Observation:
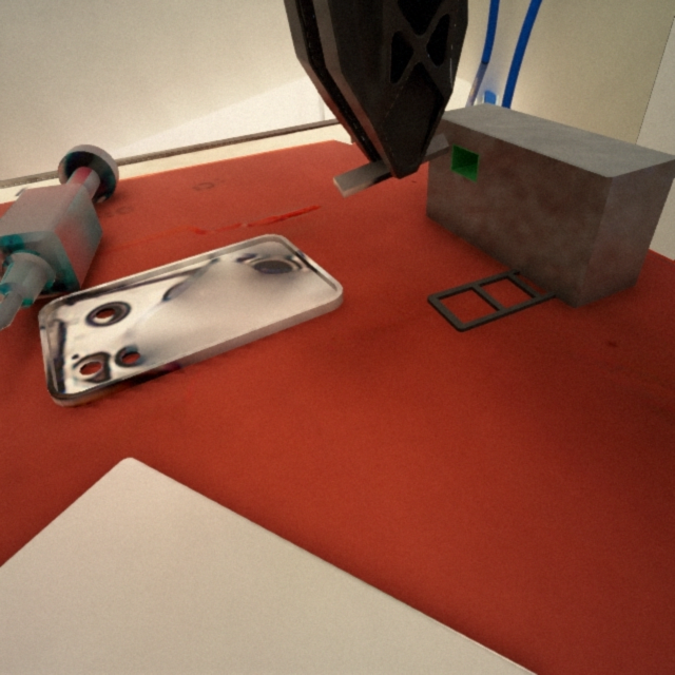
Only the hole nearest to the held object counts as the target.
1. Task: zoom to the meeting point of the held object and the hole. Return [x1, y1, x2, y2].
[310, 30, 510, 230]
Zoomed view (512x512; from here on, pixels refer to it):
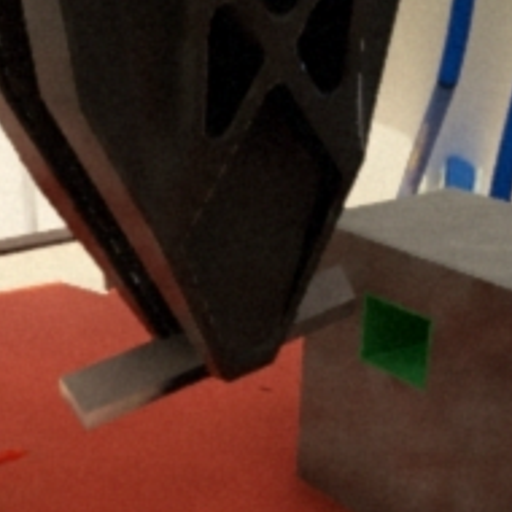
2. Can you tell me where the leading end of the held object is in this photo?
(352, 285)
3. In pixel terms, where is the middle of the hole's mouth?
(394, 340)
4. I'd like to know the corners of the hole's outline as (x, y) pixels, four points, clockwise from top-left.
(366, 295), (430, 321), (422, 386), (361, 358)
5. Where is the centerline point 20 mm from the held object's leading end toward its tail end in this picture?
(173, 358)
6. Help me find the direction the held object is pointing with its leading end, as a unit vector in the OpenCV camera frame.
[0.88, -0.42, 0.20]
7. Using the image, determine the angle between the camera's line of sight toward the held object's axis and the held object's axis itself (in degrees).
59
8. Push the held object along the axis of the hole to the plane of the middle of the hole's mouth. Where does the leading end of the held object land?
(373, 280)
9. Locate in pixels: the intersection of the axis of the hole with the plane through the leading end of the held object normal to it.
(373, 345)
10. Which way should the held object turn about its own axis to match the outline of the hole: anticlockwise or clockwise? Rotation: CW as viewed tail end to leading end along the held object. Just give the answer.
Anticlockwise
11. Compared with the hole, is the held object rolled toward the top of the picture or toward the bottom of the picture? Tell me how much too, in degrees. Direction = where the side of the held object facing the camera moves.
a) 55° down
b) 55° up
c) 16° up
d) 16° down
d
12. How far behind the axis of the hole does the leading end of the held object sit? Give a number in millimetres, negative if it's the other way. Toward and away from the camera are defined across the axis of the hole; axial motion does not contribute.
2.0
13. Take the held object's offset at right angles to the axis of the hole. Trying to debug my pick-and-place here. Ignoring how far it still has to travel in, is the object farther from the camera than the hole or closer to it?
Farther
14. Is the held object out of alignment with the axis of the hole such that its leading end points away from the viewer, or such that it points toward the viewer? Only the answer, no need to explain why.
Toward
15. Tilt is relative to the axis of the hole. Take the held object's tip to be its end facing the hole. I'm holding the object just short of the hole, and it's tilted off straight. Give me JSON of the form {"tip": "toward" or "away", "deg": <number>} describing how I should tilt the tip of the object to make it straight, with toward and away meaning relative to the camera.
{"tip": "away", "deg": 4}
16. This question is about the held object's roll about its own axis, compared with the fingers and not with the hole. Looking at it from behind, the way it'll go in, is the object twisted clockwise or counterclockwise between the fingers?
clockwise
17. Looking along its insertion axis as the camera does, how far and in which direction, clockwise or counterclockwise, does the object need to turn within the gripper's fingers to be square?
It needs to turn 15° counterclockwise in the fingers.
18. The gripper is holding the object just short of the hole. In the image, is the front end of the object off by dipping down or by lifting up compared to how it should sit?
up
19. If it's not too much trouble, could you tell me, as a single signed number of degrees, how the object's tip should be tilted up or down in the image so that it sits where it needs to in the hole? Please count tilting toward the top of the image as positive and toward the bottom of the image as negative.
-8°
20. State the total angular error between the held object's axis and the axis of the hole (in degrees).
9
